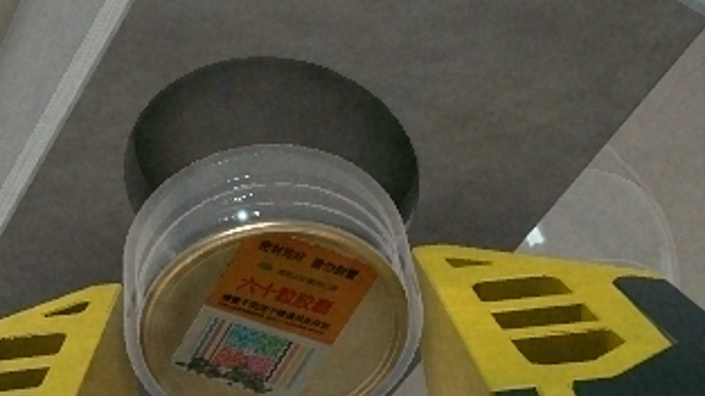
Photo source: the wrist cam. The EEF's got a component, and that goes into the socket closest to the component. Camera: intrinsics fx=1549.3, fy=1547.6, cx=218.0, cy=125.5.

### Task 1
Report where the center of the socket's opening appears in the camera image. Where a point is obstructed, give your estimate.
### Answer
(270, 182)

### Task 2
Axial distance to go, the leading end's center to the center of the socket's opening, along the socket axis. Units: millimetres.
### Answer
14.5 mm

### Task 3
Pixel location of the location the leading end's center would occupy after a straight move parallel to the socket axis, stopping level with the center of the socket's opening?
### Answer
(274, 196)

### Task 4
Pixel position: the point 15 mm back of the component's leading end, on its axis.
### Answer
(275, 333)

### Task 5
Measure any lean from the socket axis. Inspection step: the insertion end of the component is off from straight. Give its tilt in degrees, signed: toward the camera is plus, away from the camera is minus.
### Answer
-3°

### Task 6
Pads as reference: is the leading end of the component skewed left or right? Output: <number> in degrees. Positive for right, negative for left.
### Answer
-1

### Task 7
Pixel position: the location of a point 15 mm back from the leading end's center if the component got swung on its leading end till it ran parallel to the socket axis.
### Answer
(255, 335)

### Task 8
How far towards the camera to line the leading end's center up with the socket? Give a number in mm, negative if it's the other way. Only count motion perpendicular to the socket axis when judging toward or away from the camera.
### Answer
2.5

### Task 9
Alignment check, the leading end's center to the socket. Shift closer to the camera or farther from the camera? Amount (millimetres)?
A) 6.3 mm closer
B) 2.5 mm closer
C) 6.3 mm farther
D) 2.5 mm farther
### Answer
B

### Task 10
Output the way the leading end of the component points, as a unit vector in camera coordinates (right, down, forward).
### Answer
[-0.06, -0.54, 0.84]

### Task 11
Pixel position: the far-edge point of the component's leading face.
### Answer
(251, 368)

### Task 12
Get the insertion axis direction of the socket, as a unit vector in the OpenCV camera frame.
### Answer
[0.11, -0.57, 0.82]

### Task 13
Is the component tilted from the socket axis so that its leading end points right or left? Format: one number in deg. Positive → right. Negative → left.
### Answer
-9

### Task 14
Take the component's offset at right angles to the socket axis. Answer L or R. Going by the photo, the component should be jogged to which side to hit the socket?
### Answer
L

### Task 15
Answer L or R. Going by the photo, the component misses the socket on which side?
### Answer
R

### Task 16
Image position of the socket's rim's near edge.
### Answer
(287, 58)

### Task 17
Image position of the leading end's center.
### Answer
(265, 261)
